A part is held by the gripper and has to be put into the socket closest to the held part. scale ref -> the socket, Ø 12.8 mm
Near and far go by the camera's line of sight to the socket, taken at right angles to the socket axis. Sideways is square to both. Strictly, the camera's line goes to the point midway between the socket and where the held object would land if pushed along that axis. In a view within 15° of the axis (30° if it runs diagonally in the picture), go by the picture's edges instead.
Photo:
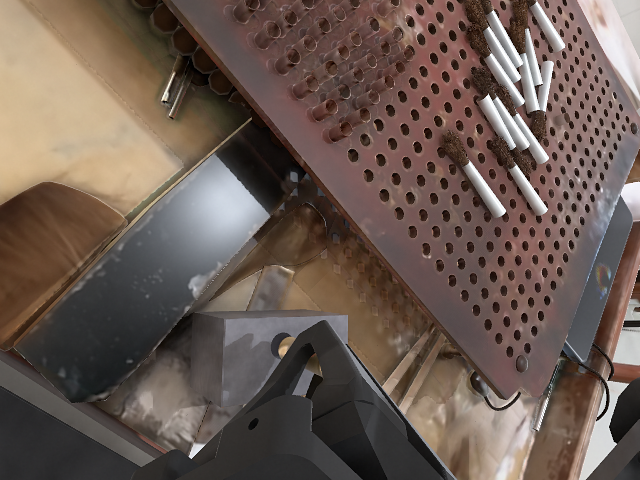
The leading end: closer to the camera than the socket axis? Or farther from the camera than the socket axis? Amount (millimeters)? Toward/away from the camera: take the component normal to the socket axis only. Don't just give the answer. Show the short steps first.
Leading end at (288, 349), socket at (282, 345)
Gap along the axis ≈ 13.7 mm
Pushed straight in, it lands at (274, 345)
Its miss has a component of 8.0 px closer to the camera
Scale that way ≈ 1.8 px/mm
Offset = 8.0 / 1.8 = 4.4 mm
Answer: closer, 4.4 mm

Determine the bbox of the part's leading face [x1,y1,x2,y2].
[277, 336, 299, 361]

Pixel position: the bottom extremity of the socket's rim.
(278, 359)

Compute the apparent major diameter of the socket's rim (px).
27 px

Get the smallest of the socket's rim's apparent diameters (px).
23 px

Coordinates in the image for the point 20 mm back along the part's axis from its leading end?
(312, 356)

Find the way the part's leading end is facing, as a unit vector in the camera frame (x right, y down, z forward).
[-0.56, 0.05, 0.83]

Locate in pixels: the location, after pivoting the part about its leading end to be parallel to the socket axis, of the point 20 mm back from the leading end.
(312, 355)
